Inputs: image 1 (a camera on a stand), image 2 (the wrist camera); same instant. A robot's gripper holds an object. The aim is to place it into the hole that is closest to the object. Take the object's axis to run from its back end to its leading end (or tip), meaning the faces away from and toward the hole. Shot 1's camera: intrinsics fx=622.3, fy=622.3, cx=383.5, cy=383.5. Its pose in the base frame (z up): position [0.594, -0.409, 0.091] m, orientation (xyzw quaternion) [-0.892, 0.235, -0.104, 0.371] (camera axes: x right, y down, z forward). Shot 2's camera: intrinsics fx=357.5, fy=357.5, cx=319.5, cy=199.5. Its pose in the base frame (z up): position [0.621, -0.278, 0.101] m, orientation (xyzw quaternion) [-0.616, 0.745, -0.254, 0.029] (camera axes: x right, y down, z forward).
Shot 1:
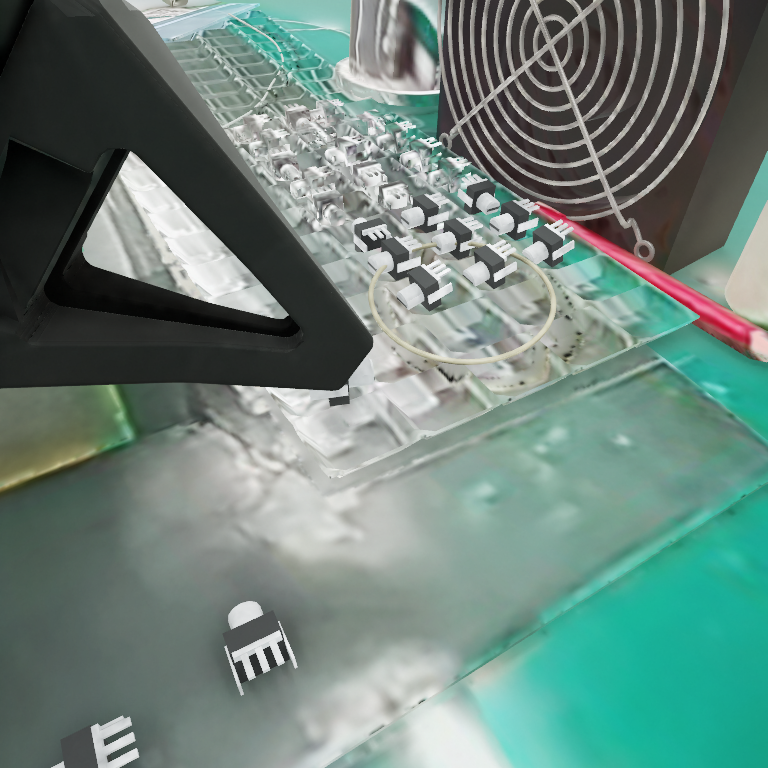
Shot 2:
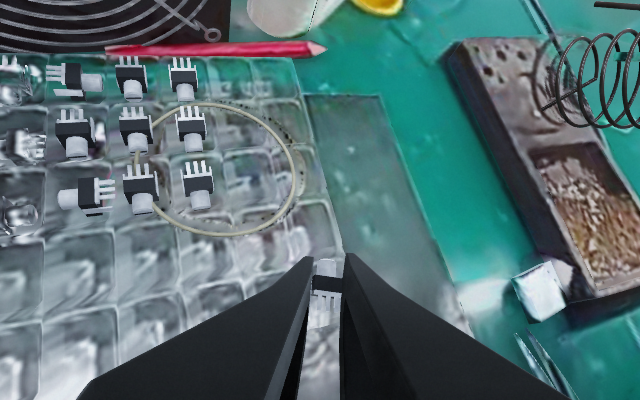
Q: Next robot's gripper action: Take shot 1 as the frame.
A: Move the object 4.2 mm right and 4.6 mm to the near side. Then guide it straight in.

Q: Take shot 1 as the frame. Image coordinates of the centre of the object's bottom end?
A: (336, 390)

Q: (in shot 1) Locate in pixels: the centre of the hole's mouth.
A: (356, 430)

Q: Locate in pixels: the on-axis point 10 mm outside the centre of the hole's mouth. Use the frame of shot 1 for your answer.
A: (355, 401)

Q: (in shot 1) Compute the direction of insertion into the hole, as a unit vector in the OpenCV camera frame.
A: [-0.01, 0.71, 0.70]

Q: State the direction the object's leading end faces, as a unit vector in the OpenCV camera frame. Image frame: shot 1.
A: [0.00, 0.71, 0.71]

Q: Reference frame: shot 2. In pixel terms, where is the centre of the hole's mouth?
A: (328, 286)

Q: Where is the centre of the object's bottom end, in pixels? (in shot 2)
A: (321, 289)

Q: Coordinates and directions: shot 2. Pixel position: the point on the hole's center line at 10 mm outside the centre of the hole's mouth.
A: (336, 280)

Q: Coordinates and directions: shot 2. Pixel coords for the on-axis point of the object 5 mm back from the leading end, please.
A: (325, 286)

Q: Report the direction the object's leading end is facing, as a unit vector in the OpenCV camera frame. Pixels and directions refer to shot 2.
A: [-0.27, 0.40, 0.87]

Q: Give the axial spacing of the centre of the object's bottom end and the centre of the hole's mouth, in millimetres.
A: 9.4 mm

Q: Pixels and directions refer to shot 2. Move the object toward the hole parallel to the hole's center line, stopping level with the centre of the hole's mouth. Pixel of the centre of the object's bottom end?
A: (313, 295)

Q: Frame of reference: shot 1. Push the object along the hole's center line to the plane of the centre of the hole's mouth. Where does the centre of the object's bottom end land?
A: (338, 417)
